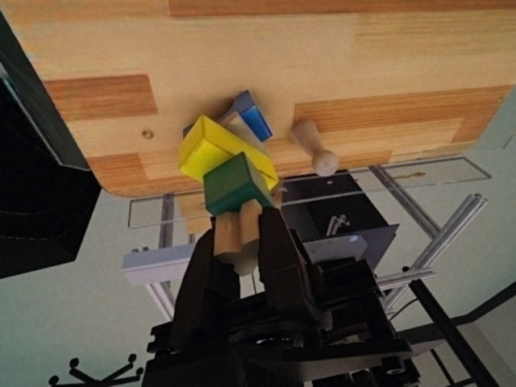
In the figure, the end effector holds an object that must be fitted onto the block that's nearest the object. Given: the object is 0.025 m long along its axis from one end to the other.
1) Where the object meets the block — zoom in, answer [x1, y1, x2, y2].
[180, 160, 300, 280]
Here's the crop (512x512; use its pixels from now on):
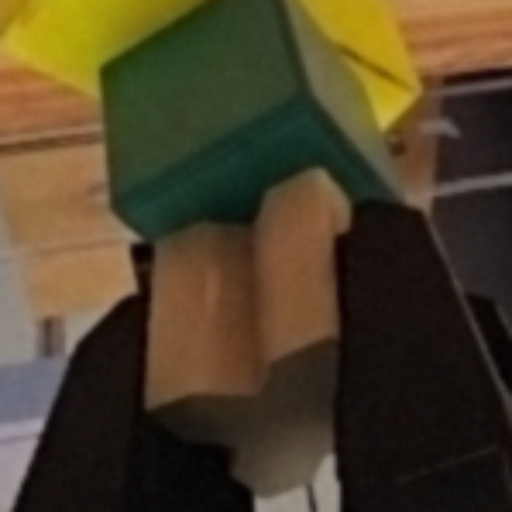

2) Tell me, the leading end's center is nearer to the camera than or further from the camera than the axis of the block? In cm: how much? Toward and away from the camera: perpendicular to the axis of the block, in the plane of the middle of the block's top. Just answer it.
0.42 cm further

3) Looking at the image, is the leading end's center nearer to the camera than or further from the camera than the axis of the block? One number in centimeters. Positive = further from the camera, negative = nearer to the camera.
0.42

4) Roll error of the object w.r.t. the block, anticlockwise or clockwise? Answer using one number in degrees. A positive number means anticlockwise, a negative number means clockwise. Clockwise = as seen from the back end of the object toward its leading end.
1

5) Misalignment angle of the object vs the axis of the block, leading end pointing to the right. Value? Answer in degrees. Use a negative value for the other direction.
8

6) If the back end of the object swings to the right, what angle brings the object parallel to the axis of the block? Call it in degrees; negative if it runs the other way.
8

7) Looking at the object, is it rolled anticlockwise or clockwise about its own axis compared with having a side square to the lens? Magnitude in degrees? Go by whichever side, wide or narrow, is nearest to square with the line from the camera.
31° anticlockwise
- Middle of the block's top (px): (269, 219)
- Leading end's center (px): (286, 257)
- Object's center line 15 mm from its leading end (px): (290, 353)
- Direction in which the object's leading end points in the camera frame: [-0.06, -0.69, 0.72]
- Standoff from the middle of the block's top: 0.33 cm
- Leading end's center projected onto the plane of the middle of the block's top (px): (282, 238)
